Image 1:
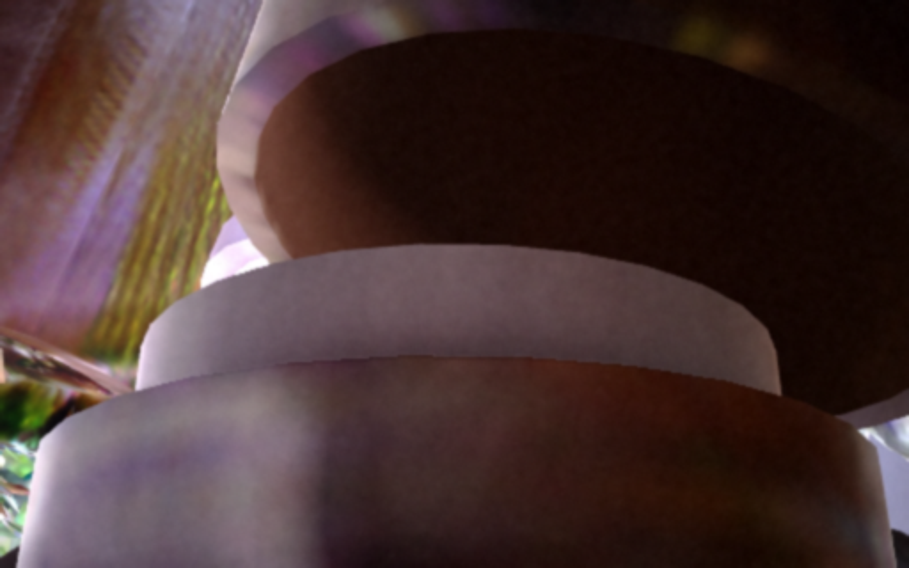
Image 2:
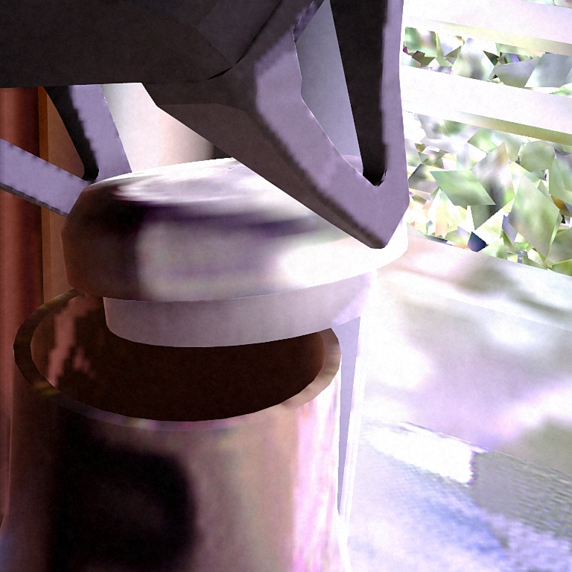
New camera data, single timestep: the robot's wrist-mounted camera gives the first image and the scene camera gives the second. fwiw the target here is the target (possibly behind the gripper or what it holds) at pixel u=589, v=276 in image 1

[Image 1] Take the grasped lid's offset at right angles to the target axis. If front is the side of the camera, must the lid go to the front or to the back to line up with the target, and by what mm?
To the front, 11 mm.
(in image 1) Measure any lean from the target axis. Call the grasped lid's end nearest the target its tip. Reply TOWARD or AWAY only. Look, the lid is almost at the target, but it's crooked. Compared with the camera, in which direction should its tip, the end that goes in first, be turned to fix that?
AWAY
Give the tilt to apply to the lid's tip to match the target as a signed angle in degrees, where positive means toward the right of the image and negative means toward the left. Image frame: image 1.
+15°
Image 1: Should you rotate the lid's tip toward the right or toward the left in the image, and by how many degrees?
Toward the right, 15°
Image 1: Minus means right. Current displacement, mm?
10 mm
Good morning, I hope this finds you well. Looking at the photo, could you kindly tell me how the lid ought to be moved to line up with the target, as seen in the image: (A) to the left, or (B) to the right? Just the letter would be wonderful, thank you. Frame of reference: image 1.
B
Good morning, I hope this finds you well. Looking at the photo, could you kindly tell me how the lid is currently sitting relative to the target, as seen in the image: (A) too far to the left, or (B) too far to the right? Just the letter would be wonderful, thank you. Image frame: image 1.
A
